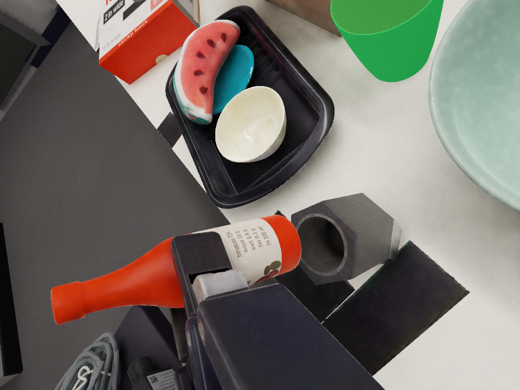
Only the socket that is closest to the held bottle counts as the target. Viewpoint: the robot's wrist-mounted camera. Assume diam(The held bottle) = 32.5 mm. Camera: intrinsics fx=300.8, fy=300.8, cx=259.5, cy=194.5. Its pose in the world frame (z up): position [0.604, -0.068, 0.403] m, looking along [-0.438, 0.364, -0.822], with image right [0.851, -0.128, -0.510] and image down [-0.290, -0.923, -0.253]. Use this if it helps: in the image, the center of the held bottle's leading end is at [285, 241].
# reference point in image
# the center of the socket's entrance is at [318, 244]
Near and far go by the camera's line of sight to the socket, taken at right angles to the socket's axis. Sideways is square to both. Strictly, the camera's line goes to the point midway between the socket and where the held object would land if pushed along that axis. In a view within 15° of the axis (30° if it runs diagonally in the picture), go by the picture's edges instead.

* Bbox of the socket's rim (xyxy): [296, 216, 344, 272]
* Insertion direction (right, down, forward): [0.73, -0.11, 0.68]
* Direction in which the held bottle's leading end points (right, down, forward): [0.84, -0.15, 0.52]
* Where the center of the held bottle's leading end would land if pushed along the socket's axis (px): [314, 232]
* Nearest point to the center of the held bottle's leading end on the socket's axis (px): [290, 255]
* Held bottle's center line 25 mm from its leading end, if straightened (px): [253, 251]

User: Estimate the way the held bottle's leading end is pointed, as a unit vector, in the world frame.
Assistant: [0.53, 0.22, -0.82]

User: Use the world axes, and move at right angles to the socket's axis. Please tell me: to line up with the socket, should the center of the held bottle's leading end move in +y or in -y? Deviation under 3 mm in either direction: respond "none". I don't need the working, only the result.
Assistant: -y

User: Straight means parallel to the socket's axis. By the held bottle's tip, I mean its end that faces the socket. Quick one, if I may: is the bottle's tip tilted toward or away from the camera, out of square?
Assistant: Toward

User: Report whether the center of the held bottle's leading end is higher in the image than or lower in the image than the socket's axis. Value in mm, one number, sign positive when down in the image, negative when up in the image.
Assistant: -8.0

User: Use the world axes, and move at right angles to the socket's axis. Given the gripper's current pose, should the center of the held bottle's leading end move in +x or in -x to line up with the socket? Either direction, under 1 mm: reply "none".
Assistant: none
